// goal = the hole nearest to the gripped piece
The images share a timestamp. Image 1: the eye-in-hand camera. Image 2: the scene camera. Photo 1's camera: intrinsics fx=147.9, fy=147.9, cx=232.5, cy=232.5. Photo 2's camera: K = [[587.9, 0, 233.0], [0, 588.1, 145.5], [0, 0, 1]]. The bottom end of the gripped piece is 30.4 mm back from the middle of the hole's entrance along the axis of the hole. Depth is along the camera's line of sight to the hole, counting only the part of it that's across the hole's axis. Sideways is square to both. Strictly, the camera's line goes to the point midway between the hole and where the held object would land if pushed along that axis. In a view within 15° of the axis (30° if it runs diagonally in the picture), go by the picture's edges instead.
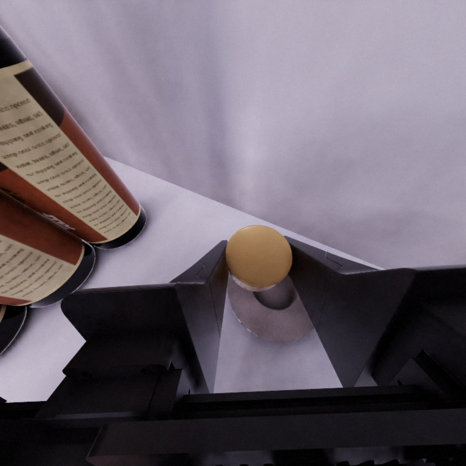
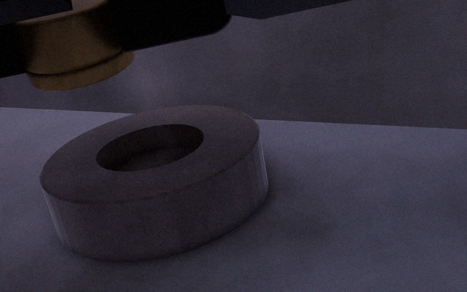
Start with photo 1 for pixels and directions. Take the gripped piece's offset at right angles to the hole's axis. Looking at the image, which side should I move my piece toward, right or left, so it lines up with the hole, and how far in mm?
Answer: Right, 19 mm
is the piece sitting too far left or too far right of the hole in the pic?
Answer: too far left
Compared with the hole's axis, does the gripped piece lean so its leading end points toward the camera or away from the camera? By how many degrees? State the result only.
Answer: 6° away
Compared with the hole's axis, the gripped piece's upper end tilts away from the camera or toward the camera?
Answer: Toward
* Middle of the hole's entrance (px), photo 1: [273, 284]
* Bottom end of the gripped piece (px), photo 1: [255, 263]
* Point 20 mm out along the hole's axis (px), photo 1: [279, 277]
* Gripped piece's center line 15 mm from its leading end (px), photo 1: [257, 257]
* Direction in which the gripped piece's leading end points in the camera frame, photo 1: [0.06, 0.45, 0.89]
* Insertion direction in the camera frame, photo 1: [0.04, 0.54, 0.84]
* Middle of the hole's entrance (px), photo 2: [150, 146]
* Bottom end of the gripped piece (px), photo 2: [83, 68]
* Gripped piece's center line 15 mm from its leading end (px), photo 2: [69, 28]
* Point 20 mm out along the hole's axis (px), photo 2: [137, 94]
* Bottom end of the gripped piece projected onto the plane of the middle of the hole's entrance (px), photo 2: [105, 145]
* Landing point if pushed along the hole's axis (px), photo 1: [252, 276]
